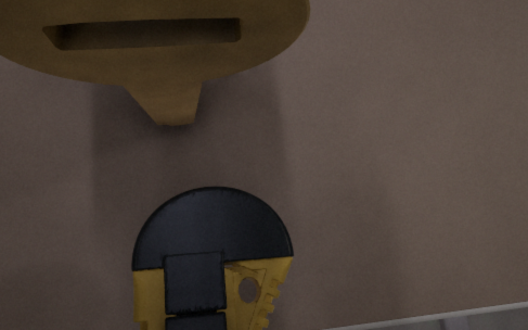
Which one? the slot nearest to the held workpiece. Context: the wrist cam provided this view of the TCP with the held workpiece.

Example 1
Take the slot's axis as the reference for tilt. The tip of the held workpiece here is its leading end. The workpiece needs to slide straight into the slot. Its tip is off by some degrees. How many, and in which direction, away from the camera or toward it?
7 degrees, away from the camera.

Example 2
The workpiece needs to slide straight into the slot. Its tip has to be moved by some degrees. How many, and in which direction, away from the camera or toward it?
7 degrees, toward the camera.

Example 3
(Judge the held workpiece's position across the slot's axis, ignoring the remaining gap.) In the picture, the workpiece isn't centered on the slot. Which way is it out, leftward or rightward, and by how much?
Rightward, 13.0 mm

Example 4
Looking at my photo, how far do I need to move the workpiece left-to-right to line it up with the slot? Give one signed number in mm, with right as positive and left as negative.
-13.0 mm

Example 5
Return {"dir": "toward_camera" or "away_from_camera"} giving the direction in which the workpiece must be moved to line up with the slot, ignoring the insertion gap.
{"dir": "toward_camera"}

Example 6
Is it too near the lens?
No
